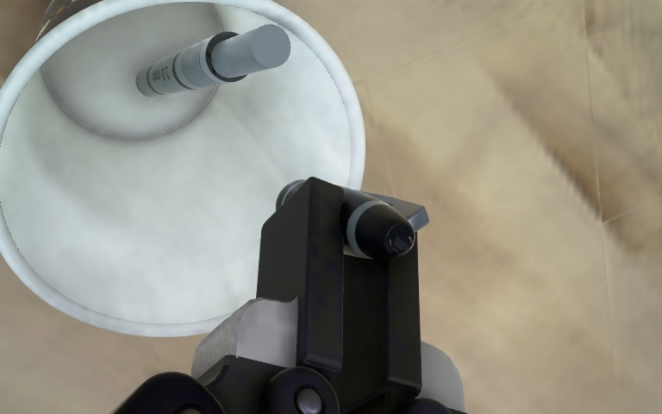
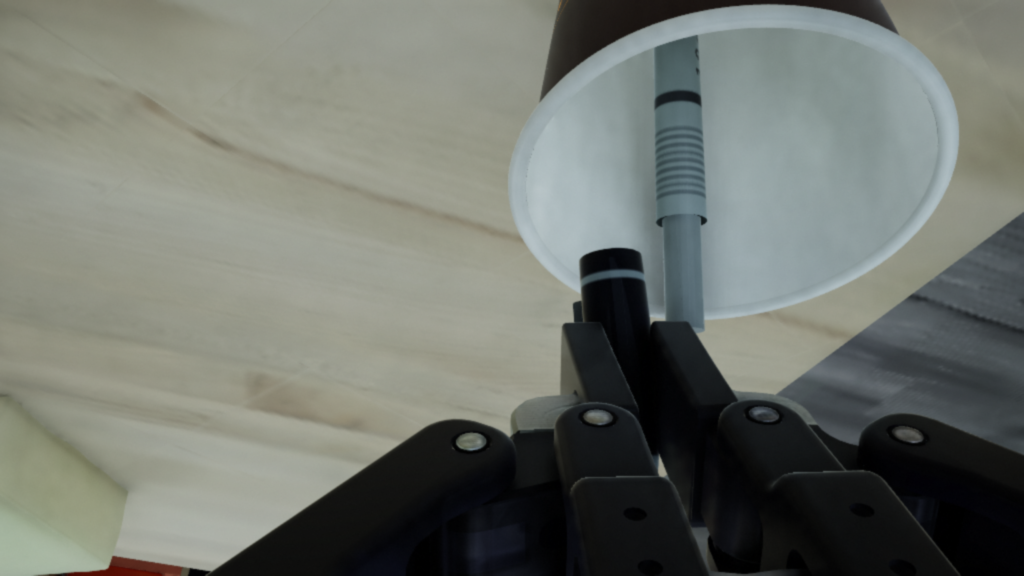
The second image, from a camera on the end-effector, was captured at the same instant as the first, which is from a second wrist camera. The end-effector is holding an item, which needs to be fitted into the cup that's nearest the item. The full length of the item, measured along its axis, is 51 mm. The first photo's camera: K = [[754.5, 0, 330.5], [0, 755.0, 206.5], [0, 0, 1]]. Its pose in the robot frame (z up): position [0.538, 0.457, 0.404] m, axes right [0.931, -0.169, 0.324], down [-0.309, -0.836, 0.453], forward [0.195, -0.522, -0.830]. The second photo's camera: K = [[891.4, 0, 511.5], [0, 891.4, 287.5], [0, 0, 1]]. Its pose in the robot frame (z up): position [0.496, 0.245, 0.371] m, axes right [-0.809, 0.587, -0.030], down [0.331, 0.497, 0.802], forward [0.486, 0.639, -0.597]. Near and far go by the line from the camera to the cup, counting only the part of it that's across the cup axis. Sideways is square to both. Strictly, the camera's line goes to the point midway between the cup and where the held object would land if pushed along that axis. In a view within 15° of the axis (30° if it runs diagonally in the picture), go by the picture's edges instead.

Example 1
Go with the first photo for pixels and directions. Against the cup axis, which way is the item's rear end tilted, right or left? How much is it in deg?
Right, 11°

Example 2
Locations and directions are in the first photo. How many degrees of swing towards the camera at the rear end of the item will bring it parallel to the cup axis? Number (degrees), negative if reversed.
-18

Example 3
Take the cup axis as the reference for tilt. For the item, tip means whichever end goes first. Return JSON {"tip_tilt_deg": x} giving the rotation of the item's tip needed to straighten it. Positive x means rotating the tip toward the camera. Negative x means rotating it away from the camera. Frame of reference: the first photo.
{"tip_tilt_deg": 18}

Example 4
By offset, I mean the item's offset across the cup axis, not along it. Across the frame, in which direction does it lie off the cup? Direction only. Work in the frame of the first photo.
right

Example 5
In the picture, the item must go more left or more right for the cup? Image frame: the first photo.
More left

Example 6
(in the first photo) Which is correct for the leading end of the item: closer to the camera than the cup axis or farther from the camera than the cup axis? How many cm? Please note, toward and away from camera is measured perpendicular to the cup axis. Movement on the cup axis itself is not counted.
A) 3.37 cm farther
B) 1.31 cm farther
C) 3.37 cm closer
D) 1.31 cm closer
B

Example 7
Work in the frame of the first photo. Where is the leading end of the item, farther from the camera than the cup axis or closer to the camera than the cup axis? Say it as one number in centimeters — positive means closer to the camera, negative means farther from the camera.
-1.31
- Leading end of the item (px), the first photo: (301, 206)
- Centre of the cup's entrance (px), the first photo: (188, 180)
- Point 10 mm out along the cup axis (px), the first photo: (196, 200)
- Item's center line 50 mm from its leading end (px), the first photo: (399, 237)
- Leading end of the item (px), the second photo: (610, 257)
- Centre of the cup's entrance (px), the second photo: (725, 197)
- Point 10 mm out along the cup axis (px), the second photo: (731, 235)
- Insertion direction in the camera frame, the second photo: [0.03, -0.80, 0.60]
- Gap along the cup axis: 1.16 cm
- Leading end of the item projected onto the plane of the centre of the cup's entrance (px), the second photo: (608, 214)
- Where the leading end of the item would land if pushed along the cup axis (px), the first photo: (287, 185)

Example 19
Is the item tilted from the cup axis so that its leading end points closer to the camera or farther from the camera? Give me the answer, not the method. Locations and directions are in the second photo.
Closer

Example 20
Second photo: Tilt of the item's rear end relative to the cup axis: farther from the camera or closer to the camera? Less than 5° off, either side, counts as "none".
Farther
